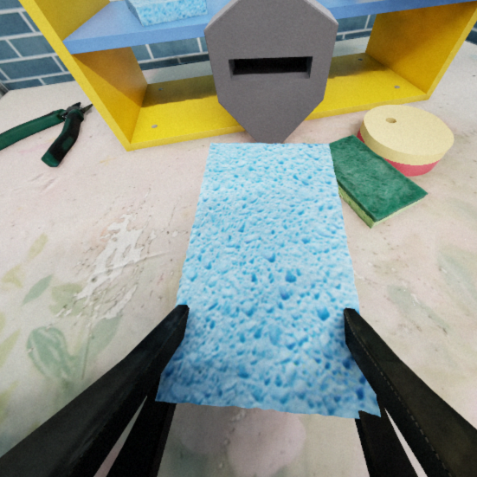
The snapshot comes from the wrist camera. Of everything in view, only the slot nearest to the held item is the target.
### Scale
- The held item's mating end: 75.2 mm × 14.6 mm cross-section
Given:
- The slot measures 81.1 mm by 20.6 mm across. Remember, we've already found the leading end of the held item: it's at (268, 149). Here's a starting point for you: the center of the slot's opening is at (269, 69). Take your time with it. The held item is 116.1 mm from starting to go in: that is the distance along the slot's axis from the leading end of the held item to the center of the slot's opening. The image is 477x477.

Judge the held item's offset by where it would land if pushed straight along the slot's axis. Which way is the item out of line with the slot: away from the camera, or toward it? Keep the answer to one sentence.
It is out of line away from the camera.

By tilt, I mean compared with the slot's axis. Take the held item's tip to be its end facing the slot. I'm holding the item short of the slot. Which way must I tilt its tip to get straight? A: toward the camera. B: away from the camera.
B

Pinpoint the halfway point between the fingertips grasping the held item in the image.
(265, 310)

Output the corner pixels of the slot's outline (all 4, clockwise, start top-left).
(227, 59), (312, 56), (309, 78), (231, 81)

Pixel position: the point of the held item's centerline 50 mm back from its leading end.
(267, 220)

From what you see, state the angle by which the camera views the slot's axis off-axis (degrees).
22 degrees

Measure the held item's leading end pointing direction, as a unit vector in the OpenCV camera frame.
[0.04, -0.85, 0.53]

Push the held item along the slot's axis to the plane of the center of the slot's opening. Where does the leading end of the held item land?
(269, 72)

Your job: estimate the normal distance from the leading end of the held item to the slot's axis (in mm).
3 mm
